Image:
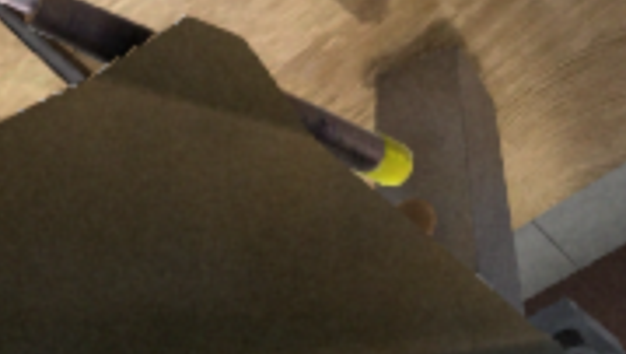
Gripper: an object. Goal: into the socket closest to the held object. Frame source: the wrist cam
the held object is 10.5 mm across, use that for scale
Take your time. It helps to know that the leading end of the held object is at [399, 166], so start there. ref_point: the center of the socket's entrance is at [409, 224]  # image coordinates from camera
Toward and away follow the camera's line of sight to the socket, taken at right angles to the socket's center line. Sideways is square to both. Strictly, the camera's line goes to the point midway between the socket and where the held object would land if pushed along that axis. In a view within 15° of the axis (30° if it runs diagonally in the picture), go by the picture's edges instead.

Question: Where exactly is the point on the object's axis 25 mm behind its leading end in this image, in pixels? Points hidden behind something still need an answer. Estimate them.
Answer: [325, 133]
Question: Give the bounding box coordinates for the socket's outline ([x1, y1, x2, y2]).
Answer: [388, 202, 431, 246]
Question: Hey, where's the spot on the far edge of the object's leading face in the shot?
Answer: [387, 155]
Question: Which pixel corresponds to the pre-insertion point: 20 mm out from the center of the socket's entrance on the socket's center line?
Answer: [368, 184]
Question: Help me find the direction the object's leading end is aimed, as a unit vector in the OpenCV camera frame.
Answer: [0.68, 0.32, 0.66]
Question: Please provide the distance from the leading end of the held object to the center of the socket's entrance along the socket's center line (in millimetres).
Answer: 12.2
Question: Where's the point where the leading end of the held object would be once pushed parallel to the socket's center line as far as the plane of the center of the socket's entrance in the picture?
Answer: [422, 191]
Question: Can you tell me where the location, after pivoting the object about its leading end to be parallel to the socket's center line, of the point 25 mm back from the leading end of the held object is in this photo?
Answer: [342, 107]
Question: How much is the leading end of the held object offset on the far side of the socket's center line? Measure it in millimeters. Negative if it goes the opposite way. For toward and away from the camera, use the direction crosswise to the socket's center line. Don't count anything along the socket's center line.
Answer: +4.5
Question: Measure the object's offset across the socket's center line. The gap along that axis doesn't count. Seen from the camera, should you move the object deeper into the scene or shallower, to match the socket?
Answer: Shallower
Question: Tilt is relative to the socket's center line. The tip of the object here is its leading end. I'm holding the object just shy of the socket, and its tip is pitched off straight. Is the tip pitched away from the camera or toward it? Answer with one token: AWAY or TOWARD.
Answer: AWAY
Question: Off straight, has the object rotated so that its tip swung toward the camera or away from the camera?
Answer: Away from the camera
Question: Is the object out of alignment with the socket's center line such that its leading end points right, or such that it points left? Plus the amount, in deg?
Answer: 15 deg right
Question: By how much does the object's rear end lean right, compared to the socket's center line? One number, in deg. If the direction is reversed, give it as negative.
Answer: -15
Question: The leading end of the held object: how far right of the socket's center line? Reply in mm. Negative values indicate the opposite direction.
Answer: +7.8
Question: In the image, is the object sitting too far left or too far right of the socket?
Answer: Right
